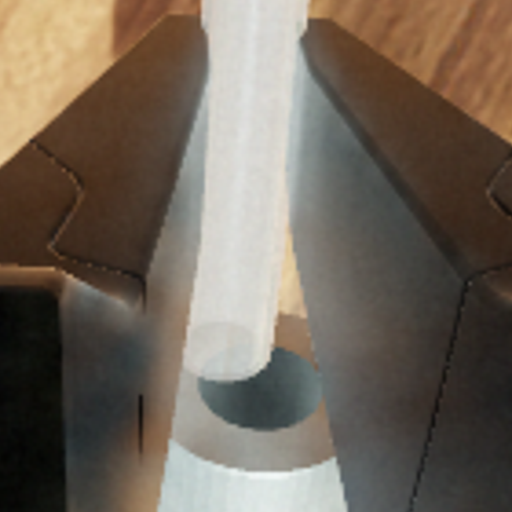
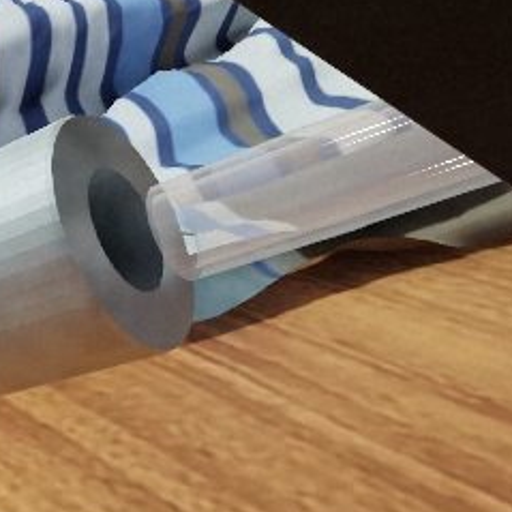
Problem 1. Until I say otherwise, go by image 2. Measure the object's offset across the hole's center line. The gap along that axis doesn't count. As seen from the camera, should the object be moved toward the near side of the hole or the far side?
near
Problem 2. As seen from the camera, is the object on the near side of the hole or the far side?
far
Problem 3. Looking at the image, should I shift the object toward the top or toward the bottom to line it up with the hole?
Shift it toward the top of the image.
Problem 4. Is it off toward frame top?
No
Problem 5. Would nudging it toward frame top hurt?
No
